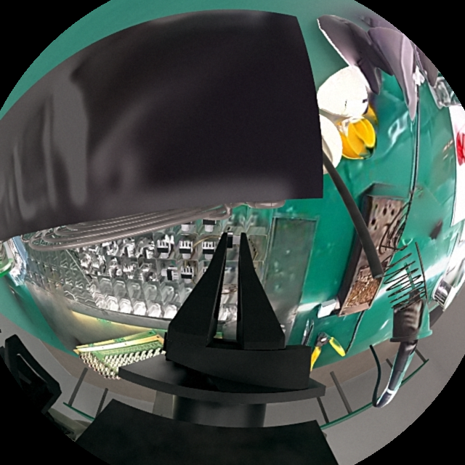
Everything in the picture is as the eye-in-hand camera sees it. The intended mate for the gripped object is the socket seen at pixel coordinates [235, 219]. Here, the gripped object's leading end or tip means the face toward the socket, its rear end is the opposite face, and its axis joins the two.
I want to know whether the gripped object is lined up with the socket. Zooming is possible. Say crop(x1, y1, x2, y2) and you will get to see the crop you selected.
crop(160, 190, 260, 290)
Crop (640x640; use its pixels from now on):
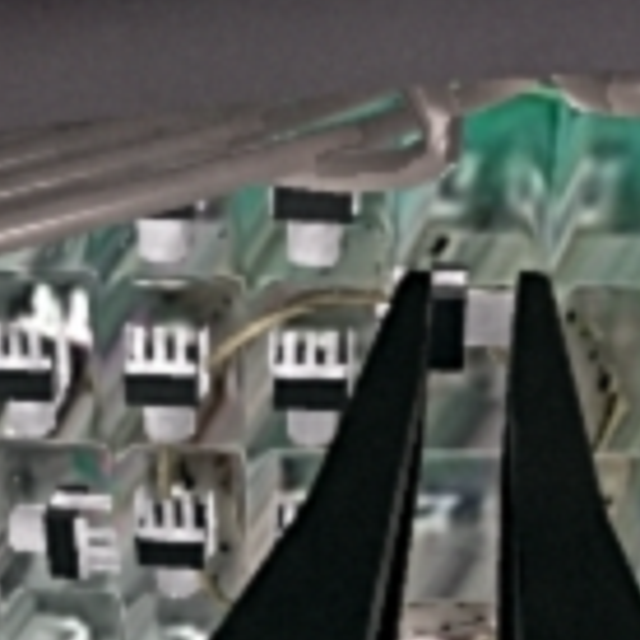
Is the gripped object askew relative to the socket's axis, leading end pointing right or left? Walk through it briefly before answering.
Leading end at [448, 299]
10 mm back along its center line: [444, 337]
If it were straight, that would be at [452, 330]
The difference has a component of 9.8 px left
At about 8.7 px/mm, that's 9.8 / 8.7 = 1.1 mm
Its rear end leans asin(1.1 / 10) = 6° that way, so its leading end points right
=> Right
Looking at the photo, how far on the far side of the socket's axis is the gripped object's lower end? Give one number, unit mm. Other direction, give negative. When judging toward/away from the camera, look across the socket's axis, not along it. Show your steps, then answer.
Leading end at [448, 299], socket at [483, 184]
Gap along the axis ≈ 3.9 mm
Pushed straight in, it lands at [446, 289]
Its miss has a component of 93.5 px away from the camera
Scale that way ≈ 7.72 px/mm
Offset = 93.5 / 7.72 = 12.1 mm
=> +12.1
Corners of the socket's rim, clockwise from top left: [415, 86], [565, 96], [547, 278], [404, 271]
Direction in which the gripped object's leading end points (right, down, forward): [0.03, -0.41, 0.91]
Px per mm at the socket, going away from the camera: 7.9
